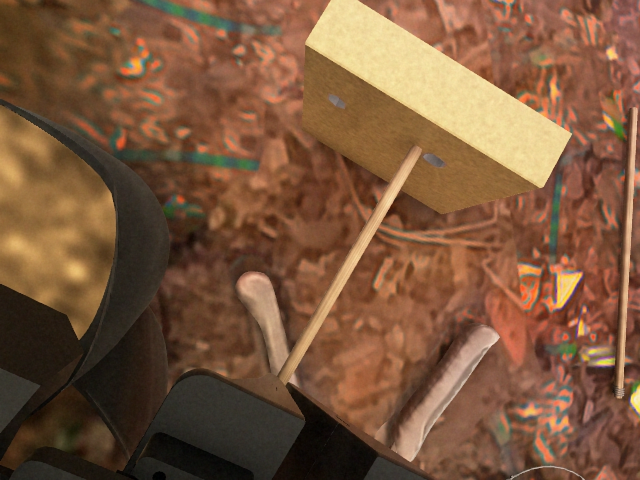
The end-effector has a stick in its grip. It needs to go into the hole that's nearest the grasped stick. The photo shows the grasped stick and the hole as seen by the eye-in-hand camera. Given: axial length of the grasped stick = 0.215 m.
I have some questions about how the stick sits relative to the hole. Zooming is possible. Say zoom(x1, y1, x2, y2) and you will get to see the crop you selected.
zoom(370, 100, 480, 210)
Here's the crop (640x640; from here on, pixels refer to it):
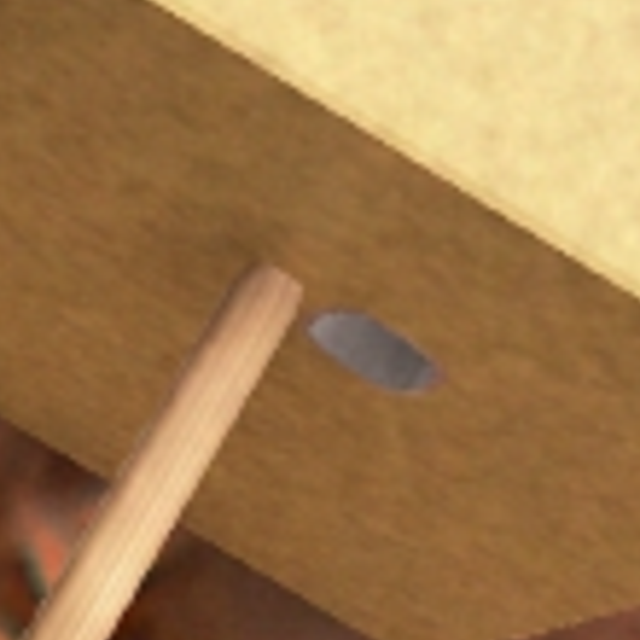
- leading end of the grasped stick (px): (274, 278)
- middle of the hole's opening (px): (372, 352)
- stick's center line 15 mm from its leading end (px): (170, 455)
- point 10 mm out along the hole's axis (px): (308, 465)
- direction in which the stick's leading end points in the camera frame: [0.50, -0.86, 0.01]
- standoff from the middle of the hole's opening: 0.9 mm
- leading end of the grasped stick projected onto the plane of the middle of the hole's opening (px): (280, 267)
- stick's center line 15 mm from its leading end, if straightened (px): (174, 453)
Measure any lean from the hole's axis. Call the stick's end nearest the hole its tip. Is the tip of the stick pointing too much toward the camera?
Yes
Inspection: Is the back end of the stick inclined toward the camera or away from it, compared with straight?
The back end is inclined 3.2° away from the camera.
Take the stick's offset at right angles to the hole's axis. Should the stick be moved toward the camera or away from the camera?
away from the camera
